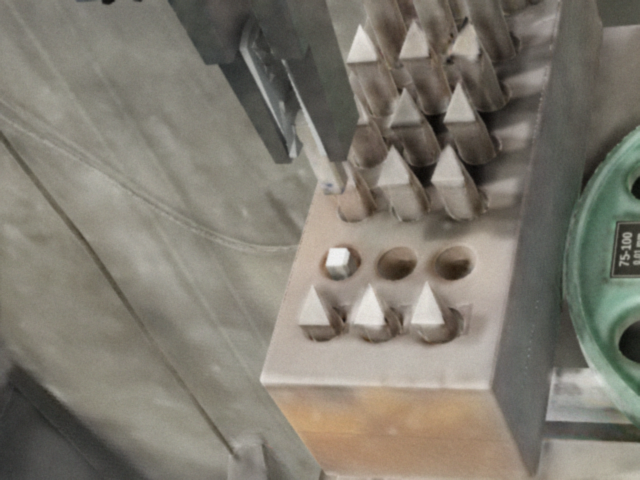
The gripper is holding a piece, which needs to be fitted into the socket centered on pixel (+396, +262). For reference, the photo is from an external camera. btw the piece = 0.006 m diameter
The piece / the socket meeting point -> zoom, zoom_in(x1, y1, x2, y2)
zoom_in(270, 140, 440, 310)
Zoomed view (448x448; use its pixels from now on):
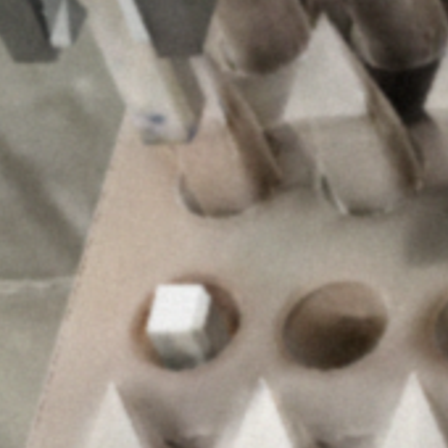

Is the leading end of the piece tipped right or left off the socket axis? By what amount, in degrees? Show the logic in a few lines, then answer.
Leading end at (177,122)
10 mm back along its center line: (148,56)
If it were straight, that would be at (146,59)
The difference has a component of 3.4 px right
At about 10.05 px/mm, that's 3.4 / 10.05 = 0.3 mm
Its top leans asin(0.3 / 10) = 2° that way, so its leading end points left
=> left, 2°

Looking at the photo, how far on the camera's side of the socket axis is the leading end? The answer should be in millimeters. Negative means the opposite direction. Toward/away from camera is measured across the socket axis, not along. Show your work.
Leading end at (177,122), socket at (334,322)
Gap along the axis ≈ 28.6 mm
Pushed straight in, it lands at (260,288)
Its miss has a component of 62.4 px away from the camera
Scale that way ≈ 7.08 px/mm
Offset = 62.4 / 7.08 = 8.8 mm
=> -8.8

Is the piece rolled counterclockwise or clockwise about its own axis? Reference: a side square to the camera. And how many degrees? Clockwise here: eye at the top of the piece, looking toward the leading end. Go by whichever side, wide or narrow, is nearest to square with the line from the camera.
clockwise, 30°

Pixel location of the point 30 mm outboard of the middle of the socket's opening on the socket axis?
(250,146)

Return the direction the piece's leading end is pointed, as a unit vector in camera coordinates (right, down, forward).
[0.30, 0.63, 0.72]

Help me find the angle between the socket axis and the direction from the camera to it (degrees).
40°
